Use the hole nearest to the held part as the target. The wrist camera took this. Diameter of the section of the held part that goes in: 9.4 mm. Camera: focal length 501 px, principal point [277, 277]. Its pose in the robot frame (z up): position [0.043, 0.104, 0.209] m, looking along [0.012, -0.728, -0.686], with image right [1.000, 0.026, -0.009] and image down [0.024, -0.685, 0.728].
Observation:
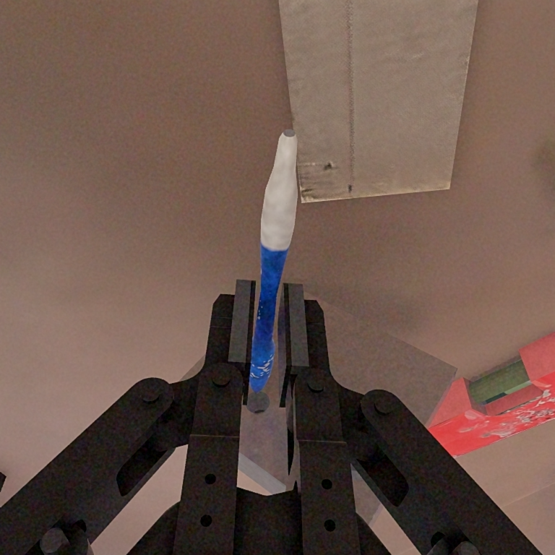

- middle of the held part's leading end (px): [256, 392]
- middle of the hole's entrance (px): [257, 402]
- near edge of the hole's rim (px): [259, 413]
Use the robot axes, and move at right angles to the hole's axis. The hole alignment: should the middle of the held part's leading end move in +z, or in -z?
+z
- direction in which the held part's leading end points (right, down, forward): [-0.09, 0.59, 0.81]
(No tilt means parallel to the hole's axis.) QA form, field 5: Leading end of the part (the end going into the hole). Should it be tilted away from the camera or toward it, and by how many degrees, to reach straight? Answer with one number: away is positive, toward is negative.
-9°
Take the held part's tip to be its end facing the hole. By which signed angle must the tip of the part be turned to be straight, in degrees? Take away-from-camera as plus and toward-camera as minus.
-9°
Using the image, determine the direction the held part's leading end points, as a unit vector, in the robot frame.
[-0.06, -0.99, -0.13]
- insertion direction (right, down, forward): [0.05, 0.69, 0.73]
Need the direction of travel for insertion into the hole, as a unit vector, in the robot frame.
[0.07, -1.00, 0.00]
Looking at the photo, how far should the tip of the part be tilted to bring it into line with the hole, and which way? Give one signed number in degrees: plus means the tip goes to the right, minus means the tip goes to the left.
7°
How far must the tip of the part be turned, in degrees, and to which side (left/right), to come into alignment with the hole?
7 degrees, right
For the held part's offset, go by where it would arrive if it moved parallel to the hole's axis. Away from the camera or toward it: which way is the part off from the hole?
away
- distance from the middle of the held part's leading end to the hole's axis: 1 mm
